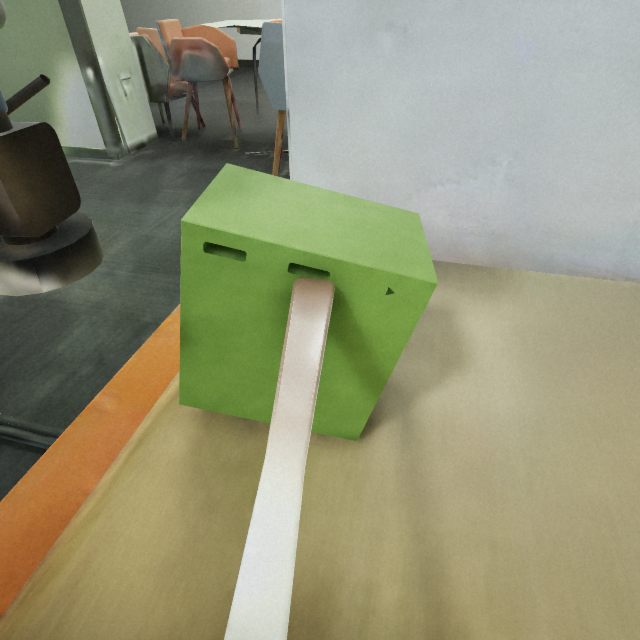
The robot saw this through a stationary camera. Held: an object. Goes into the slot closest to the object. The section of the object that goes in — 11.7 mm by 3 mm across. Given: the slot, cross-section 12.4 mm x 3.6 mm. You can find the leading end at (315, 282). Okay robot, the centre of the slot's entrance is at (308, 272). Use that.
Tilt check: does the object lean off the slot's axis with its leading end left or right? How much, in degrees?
0°

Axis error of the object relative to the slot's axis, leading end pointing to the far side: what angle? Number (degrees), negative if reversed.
2

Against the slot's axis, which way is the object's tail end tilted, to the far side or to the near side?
Near side

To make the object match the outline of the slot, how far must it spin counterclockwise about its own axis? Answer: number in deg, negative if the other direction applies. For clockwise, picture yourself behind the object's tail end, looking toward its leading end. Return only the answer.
-10

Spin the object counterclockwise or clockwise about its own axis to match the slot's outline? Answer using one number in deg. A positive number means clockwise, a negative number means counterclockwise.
10

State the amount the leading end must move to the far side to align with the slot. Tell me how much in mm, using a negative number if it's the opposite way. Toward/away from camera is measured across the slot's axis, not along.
-2.2

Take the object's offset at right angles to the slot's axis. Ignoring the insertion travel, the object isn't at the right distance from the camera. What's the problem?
It's too far from the camera.
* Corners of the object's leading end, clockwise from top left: (296, 275), (333, 279), (333, 288), (296, 284)
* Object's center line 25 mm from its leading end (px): (305, 336)
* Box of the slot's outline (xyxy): [287, 262, 330, 281]
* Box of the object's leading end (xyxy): [296, 275, 333, 288]
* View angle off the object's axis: 32°
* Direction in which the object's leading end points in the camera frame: [0.08, -0.60, 0.79]
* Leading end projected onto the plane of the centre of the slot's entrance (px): (315, 279)
